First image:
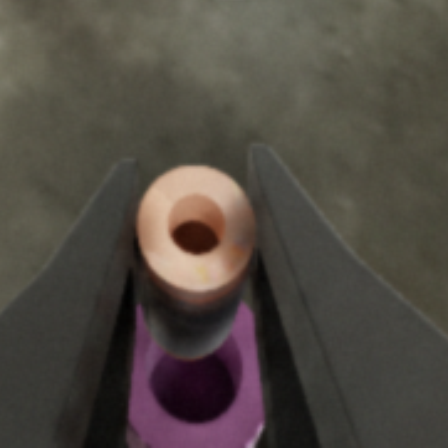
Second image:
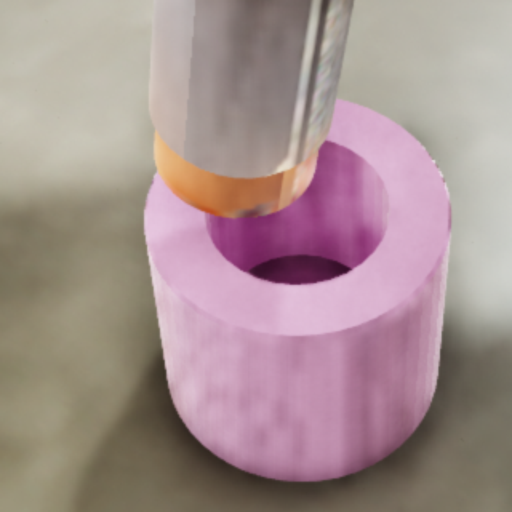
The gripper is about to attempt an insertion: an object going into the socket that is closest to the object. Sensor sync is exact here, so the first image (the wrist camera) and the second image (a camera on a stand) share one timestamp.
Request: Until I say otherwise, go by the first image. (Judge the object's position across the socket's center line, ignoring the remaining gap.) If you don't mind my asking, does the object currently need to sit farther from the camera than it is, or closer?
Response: closer

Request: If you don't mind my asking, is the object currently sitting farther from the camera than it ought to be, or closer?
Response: farther

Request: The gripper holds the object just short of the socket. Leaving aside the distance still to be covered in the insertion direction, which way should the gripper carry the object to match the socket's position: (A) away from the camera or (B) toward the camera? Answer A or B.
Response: B

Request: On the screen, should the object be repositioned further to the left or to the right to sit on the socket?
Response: It should be repositioned further to the right.

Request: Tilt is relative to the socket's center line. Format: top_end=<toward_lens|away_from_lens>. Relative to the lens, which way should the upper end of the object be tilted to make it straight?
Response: top_end=away_from_lens

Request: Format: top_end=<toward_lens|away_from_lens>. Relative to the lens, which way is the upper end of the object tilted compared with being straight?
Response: top_end=toward_lens
